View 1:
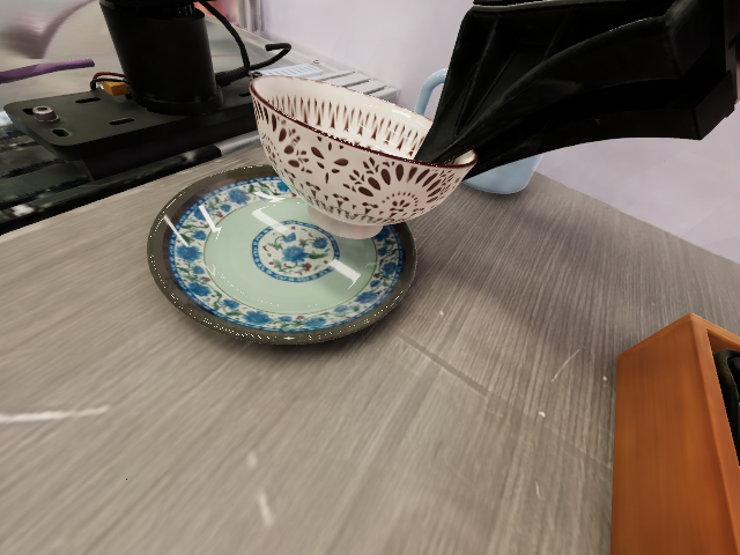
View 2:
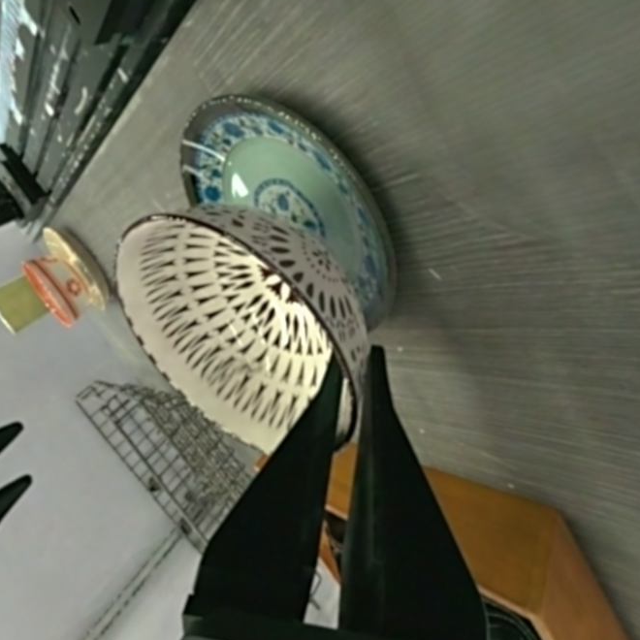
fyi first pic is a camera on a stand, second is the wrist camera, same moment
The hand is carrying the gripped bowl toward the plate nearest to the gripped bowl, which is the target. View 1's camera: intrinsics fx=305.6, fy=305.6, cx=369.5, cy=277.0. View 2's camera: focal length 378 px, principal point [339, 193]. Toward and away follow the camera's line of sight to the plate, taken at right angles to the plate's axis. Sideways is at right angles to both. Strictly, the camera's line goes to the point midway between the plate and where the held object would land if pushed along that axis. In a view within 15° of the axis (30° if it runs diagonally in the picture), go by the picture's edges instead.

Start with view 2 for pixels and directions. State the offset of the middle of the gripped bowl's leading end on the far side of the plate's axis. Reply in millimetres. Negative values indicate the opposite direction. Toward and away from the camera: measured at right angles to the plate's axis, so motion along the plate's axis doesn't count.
-18
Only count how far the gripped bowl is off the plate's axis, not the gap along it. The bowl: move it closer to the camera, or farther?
Farther
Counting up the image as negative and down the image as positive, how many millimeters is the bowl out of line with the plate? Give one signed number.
+24 mm
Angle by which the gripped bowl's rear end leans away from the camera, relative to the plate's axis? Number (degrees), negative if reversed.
-10
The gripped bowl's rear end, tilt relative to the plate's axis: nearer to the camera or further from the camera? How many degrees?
nearer, 10°
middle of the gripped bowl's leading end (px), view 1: [344, 217]
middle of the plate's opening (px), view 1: [296, 230]
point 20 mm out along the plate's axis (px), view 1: [296, 203]
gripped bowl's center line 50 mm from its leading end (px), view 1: [366, 136]
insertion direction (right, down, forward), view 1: [-0.19, 0.65, 0.73]
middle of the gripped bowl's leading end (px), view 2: [302, 263]
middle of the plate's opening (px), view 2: [270, 232]
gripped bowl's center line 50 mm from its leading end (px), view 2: [237, 331]
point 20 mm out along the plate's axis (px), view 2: [243, 252]
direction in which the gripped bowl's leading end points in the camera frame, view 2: [0.45, -0.40, 0.80]
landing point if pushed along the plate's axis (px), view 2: [312, 255]
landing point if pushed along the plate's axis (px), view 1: [343, 227]
